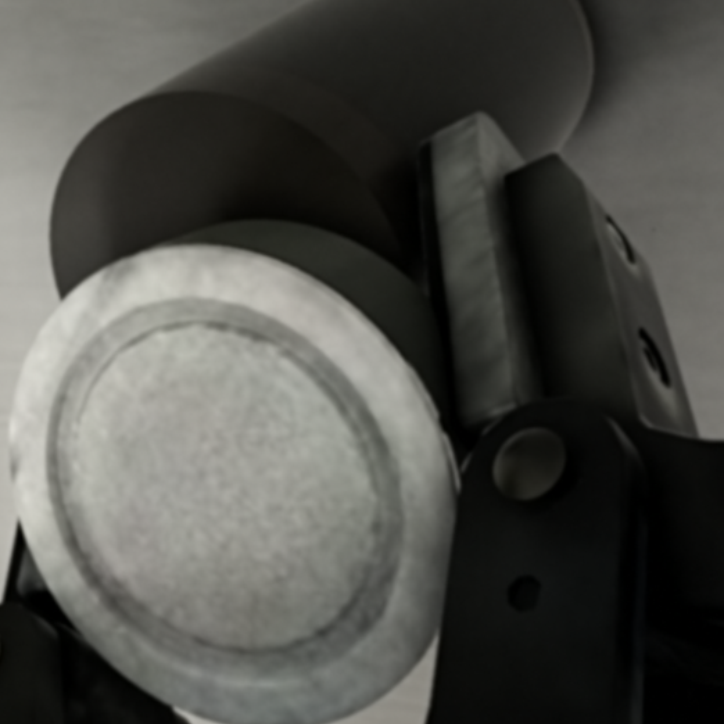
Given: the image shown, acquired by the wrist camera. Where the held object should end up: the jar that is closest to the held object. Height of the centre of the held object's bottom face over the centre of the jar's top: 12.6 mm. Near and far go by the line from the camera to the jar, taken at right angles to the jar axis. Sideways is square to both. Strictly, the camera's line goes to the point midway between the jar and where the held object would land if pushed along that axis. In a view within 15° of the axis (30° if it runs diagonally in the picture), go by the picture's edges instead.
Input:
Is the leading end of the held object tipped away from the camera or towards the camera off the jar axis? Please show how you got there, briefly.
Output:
If it were straight, the held object would be seen about 40° from end-on
It's seen about 30° from end-on
Its back end leans 40 - 30 = 10° towards the camera, so its leading end points away from the camera
Final answer: Away

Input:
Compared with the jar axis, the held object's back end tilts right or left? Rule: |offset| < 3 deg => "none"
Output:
Left

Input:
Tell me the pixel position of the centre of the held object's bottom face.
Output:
[275, 442]

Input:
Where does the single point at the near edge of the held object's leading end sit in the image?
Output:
[428, 295]

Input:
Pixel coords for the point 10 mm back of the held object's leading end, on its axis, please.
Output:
[227, 479]

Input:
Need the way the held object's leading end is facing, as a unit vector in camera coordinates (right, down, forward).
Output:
[0.48, -0.13, 0.87]

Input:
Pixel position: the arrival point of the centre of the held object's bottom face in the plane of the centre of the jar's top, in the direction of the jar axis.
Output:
[326, 377]
